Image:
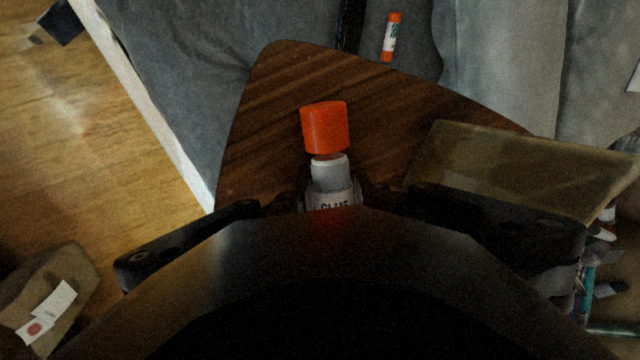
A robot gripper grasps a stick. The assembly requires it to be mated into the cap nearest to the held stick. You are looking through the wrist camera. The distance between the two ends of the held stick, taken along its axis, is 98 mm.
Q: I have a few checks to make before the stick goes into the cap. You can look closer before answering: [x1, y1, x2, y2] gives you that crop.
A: [270, 120, 390, 240]
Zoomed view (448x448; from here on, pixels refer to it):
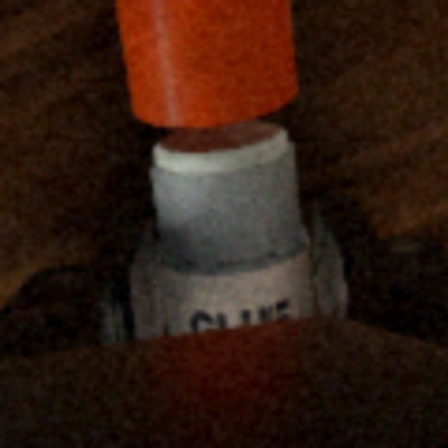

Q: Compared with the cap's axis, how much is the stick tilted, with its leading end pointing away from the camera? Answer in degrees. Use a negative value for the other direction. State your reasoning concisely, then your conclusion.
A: Leading end at (219, 135)
30 mm back along its center line: (238, 298)
If it were straight, that would be at (239, 291)
The difference has a component of 8.2 px toward the camera
At about 2.73 px/mm, that's 8.2 / 2.73 = 3.0 mm
Its tail end leans asin(3.0 / 30) = 6° that way, so its leading end points away from the camera
Answer: 6

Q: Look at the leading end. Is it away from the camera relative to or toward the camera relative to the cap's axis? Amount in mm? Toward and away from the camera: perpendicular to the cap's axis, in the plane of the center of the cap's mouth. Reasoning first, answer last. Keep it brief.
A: Leading end at (219, 135), cap at (215, 99)
Gap along the axis ≈ 6.2 mm
Pushed straight in, it lands at (214, 99)
Its miss has a component of 0.1 px away from the camera
Scale that way ≈ 1.79 px/mm
Offset = 0.1 / 1.79 = 0.1 mm
Answer: 0.1 mm away

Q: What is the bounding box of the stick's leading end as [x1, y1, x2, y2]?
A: [152, 118, 285, 153]

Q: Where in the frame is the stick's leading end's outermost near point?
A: (221, 151)

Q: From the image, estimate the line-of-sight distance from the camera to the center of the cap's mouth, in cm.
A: 15.2 cm

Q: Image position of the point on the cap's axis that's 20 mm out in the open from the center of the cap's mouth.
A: (230, 209)

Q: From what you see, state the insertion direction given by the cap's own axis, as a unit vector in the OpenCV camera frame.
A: [-0.14, -0.90, -0.41]
